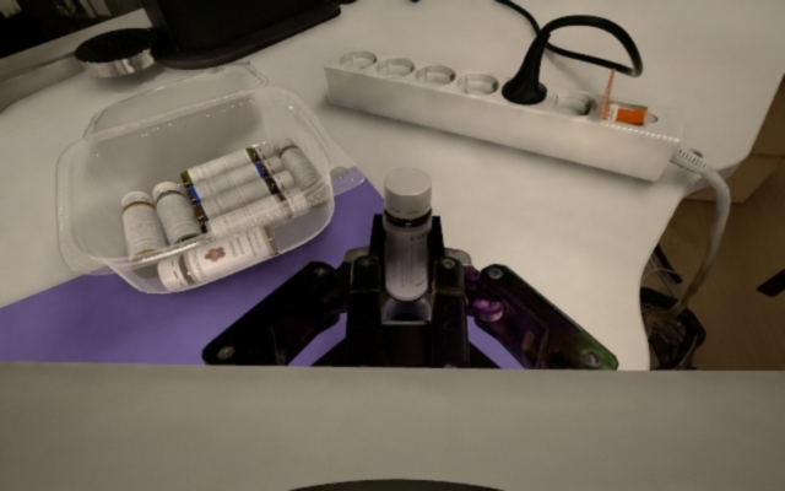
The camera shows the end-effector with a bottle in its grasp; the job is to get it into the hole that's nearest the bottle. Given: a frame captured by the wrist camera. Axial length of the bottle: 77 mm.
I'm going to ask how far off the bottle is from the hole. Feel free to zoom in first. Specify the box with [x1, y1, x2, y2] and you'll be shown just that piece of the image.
[300, 130, 550, 380]
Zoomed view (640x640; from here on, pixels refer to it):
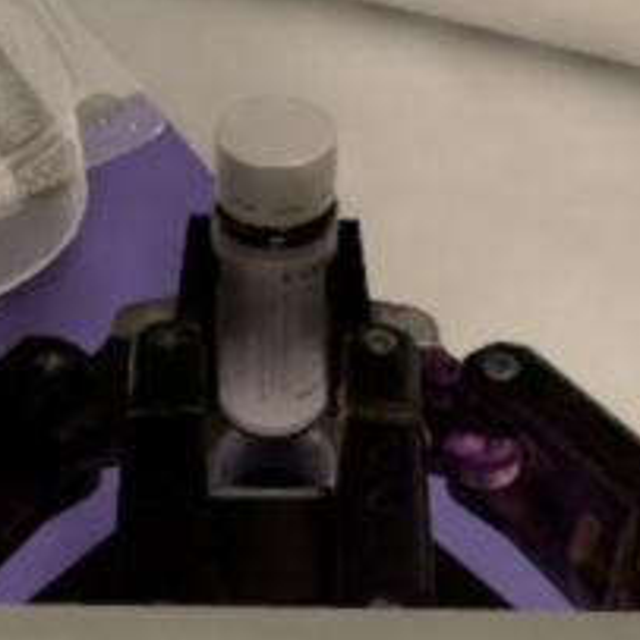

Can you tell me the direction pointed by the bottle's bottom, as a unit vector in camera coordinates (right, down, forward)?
[0.02, 0.70, 0.72]

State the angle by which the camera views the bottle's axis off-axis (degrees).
38.0°

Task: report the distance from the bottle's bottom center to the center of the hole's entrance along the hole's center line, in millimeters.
12.6 mm

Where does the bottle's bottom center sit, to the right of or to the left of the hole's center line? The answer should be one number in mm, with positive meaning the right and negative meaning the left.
0.2

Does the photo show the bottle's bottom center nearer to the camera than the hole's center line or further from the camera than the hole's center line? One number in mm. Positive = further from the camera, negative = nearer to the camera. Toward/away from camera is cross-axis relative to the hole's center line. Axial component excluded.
9.5

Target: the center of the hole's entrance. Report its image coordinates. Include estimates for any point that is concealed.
(272, 468)

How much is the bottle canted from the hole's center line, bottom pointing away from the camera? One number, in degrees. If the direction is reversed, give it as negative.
-5.6

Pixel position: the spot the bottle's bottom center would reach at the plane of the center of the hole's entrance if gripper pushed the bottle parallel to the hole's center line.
(273, 432)

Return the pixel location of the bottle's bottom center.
(272, 404)
